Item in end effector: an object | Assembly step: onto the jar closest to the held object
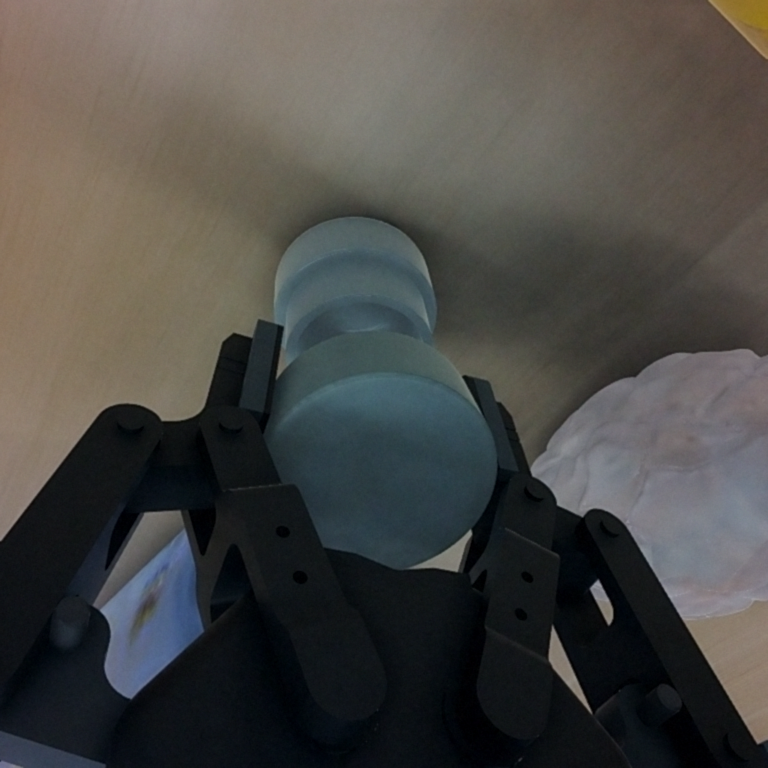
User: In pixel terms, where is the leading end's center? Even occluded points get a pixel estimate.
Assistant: (368, 429)
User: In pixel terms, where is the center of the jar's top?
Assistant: (360, 356)
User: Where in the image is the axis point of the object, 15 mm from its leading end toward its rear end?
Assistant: (375, 462)
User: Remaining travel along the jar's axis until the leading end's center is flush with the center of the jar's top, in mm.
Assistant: 35.8 mm
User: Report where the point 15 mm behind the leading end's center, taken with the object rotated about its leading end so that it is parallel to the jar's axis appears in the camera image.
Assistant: (373, 474)
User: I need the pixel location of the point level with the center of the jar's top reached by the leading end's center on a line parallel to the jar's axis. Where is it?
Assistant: (358, 342)
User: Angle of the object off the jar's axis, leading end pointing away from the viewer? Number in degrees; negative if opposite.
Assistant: 14.1
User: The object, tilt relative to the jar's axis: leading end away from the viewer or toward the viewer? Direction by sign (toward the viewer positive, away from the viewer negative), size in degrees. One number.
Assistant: -14.1
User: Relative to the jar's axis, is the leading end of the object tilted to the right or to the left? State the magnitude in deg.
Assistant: Left, 3.2°
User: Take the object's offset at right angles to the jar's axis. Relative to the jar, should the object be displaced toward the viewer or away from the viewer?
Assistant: Away from the viewer
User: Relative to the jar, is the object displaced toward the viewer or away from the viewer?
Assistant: Toward the viewer
